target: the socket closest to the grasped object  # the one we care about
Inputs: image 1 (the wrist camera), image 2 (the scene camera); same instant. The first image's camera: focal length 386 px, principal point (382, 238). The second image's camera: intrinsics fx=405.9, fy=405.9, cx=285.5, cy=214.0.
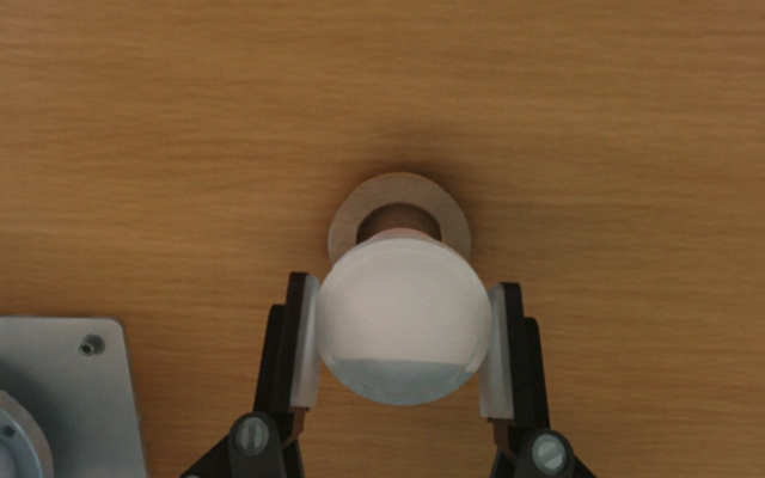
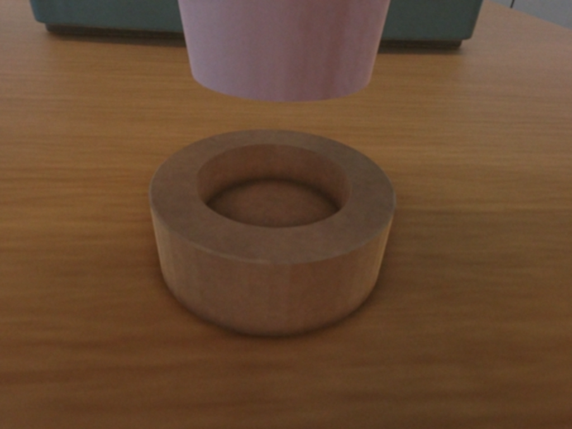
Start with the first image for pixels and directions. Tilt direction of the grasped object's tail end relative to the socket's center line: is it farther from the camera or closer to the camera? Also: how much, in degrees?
closer, 1 degree
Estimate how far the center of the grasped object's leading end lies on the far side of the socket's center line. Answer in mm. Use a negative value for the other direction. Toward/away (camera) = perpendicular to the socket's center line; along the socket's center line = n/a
4.4
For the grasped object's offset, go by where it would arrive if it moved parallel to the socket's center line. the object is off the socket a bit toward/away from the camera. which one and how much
away, 4.4 mm
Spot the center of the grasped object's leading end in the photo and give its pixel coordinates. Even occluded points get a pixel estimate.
(401, 277)
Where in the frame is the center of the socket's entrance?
(399, 247)
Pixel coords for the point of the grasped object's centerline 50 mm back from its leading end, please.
(401, 326)
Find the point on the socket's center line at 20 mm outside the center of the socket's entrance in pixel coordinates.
(399, 258)
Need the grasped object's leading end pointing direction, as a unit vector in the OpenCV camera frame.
[0.04, -0.21, 0.98]
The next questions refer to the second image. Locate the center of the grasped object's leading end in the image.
(281, 71)
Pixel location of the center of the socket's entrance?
(274, 179)
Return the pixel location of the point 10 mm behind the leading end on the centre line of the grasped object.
(282, 28)
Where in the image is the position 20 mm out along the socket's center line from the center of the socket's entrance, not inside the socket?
(276, 118)
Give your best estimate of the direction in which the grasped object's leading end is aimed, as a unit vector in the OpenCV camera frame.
[-0.04, 0.82, 0.57]
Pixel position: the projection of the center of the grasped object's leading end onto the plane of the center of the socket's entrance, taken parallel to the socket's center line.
(276, 187)
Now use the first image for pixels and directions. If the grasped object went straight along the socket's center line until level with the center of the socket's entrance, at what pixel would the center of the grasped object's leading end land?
(399, 255)
